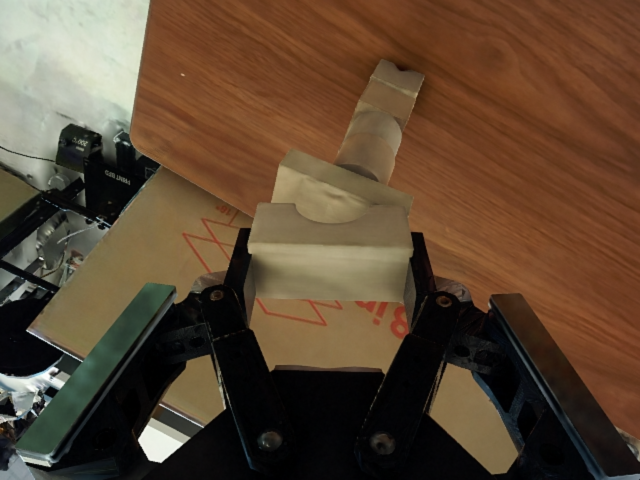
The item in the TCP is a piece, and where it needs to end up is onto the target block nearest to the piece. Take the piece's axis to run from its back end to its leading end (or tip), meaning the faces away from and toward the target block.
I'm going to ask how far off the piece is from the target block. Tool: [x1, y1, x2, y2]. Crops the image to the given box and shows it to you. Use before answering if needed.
[190, 110, 430, 350]
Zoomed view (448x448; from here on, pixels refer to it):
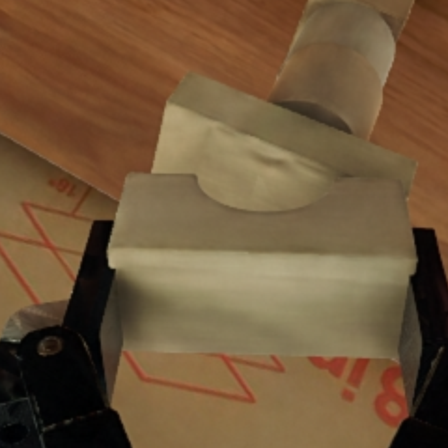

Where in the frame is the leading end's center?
(263, 225)

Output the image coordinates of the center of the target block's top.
(270, 194)

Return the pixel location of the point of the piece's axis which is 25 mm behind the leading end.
(260, 296)

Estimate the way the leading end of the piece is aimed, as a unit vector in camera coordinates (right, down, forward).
[0.04, -0.61, 0.79]

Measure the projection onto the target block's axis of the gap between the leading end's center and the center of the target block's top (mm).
11.6 mm

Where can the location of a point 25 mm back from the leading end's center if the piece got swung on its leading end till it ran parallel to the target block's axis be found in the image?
(228, 298)

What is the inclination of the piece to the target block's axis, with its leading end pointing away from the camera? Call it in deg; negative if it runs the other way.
8.6

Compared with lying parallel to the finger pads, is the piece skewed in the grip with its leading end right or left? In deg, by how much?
right, 0.2°

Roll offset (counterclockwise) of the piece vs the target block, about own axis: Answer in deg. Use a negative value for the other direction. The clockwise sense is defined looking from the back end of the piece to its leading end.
14.4

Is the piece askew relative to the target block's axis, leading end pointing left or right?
left

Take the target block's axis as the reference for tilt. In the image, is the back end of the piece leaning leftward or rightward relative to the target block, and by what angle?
Rightward, 13.6°
